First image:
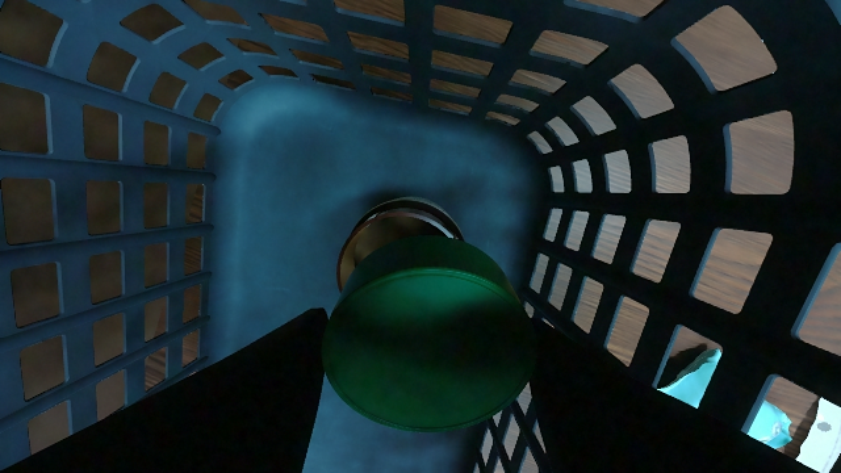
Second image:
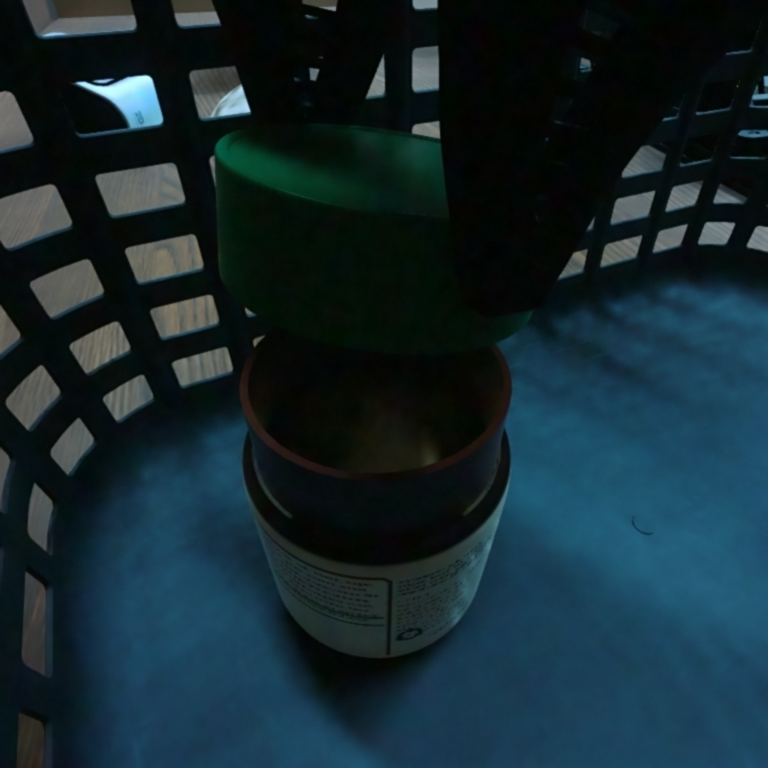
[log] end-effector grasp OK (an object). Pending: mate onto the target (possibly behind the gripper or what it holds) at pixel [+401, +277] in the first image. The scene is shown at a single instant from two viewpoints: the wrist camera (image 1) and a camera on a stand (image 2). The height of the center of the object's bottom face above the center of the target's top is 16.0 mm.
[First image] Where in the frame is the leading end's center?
(427, 315)
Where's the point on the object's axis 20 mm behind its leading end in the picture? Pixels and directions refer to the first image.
(428, 355)
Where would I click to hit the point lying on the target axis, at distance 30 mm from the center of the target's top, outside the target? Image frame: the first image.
(392, 308)
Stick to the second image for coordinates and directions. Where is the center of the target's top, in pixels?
(376, 370)
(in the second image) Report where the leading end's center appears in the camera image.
(380, 271)
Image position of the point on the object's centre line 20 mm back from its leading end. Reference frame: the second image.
(392, 176)
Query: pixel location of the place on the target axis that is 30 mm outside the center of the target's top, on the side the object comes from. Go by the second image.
(374, 246)
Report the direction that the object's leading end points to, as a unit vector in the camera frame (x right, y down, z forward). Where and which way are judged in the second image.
[-0.13, 0.80, 0.58]
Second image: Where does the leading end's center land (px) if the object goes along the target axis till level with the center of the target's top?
(380, 329)
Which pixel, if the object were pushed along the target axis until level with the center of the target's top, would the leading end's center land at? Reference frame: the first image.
(427, 298)
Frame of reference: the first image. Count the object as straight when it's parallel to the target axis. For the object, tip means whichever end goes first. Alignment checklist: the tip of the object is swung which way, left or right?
left
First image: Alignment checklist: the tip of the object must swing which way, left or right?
right
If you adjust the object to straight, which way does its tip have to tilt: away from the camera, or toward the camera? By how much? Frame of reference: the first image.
Away from the camera, 10 degrees
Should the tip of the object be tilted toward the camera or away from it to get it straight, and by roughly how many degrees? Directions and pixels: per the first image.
Away from the camera, 10°
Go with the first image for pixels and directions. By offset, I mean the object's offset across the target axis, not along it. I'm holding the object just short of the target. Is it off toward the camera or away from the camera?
It's off away from the camera.
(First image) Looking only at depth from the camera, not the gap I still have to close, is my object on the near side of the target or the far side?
It's on the far side.
